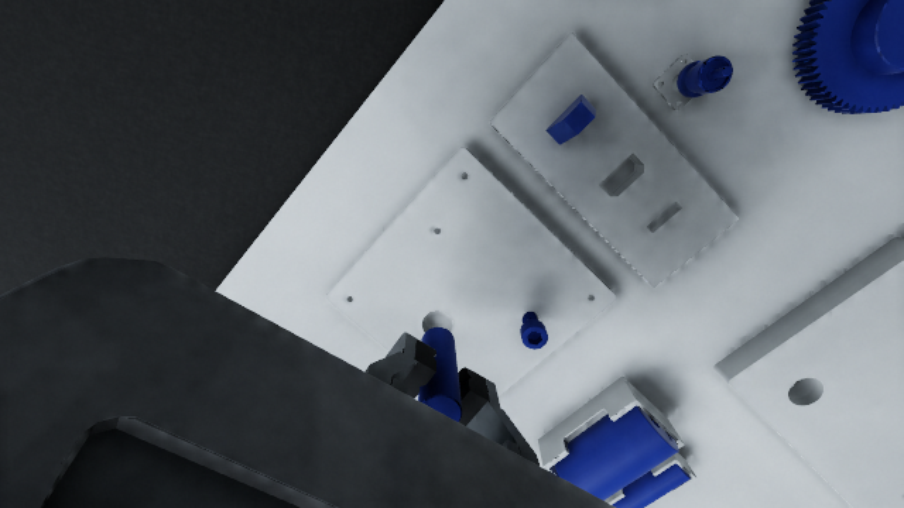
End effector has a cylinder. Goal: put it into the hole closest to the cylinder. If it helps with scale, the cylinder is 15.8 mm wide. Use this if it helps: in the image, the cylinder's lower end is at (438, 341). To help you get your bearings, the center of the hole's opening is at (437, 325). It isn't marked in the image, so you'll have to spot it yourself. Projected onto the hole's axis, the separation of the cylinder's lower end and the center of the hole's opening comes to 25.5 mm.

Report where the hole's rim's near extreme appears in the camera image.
(440, 311)

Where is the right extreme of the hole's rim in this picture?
(452, 328)

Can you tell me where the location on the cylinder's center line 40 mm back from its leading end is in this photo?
(439, 397)

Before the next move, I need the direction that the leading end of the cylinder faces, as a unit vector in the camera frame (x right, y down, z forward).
[-0.05, -0.30, 0.95]

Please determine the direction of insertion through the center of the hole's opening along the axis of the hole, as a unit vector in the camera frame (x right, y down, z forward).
[0.07, -0.29, 0.95]

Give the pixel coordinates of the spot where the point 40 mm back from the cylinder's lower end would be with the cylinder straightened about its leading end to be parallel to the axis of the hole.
(427, 396)

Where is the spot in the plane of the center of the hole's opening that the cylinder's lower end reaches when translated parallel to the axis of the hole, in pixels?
(442, 317)

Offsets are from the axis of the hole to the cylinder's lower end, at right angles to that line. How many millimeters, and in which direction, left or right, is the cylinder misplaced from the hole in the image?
1.9 mm, right

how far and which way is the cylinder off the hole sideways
1.9 mm right

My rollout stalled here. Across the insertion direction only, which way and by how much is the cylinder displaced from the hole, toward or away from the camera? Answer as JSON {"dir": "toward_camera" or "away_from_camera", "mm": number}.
{"dir": "toward_camera", "mm": 5.4}

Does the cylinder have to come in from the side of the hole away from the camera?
No
